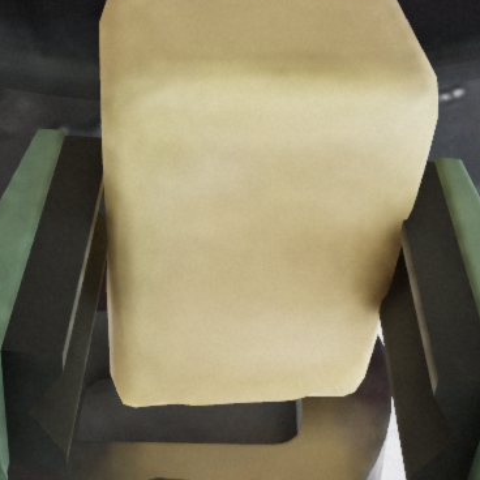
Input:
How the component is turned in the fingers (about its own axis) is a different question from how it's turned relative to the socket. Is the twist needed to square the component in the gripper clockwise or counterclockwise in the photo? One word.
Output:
clockwise
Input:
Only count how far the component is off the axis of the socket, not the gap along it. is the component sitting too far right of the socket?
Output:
yes
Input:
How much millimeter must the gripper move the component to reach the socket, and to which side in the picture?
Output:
10.0 mm to the left
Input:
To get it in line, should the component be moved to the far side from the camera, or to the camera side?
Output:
To the far side from the camera, 1.4 mm.
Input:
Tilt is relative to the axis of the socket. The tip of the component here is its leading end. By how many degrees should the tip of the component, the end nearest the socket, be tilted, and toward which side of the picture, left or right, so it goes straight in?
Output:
6° to the right
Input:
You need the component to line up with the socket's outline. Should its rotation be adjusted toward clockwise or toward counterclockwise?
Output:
It should be adjusted toward clockwise.
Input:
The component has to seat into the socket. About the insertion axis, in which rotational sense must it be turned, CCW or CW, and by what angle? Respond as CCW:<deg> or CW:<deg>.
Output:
CW:9
